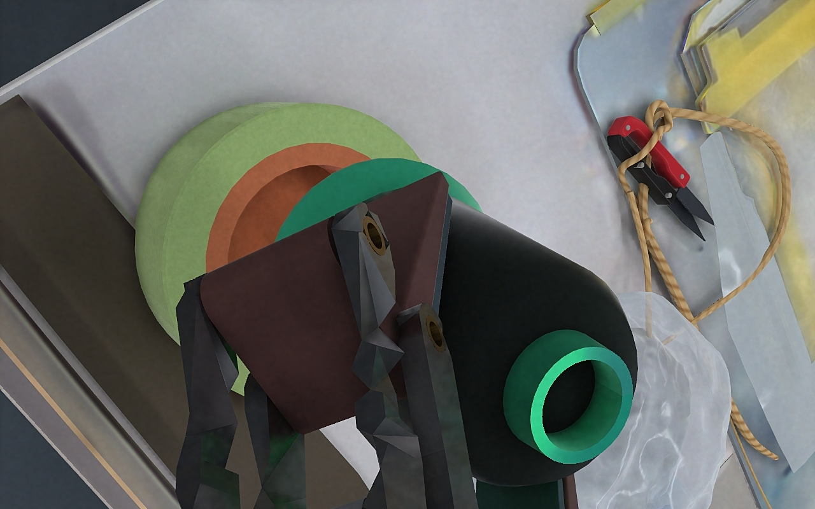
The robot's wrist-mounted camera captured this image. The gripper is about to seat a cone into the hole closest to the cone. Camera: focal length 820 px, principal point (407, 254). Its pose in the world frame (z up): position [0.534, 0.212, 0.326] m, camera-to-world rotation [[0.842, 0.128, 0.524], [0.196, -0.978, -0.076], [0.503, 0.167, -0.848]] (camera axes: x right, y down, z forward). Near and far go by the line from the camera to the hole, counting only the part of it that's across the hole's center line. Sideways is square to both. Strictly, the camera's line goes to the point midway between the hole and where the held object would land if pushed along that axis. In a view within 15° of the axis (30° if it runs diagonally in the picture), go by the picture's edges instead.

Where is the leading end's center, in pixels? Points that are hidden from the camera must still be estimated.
(384, 281)
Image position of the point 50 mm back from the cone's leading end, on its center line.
(464, 332)
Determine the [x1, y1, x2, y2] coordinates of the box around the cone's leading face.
[265, 158, 490, 397]
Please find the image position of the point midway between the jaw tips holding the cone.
(467, 297)
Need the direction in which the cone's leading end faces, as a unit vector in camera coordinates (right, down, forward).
[-0.39, -0.21, 0.90]
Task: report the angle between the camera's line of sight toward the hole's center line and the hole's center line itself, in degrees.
26°
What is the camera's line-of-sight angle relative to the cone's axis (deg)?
26°
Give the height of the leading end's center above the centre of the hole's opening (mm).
80.0 mm
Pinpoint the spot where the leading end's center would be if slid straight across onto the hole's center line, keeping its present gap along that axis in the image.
(428, 304)
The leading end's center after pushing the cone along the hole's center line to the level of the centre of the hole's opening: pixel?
(280, 238)
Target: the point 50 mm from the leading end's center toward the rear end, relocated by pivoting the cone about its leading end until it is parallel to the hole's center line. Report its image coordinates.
(487, 322)
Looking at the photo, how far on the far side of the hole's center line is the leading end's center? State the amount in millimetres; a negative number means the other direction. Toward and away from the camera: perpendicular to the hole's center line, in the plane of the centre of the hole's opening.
-17.0
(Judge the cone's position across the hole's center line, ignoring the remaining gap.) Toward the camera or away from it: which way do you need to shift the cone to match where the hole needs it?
Away
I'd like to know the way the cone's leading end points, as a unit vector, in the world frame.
[0.11, 0.06, -0.99]
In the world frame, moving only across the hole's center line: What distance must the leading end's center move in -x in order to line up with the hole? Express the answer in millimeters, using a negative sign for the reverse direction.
-16.2
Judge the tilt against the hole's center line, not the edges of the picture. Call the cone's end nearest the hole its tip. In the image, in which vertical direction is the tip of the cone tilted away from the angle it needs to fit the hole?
Up
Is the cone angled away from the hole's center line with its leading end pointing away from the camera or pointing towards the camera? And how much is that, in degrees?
Away, 6°
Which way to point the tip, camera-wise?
Toward the camera.
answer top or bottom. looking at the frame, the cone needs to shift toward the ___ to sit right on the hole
bottom
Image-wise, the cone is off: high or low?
High
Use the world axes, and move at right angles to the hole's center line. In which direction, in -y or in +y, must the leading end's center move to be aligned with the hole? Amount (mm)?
-y, 5.4 mm
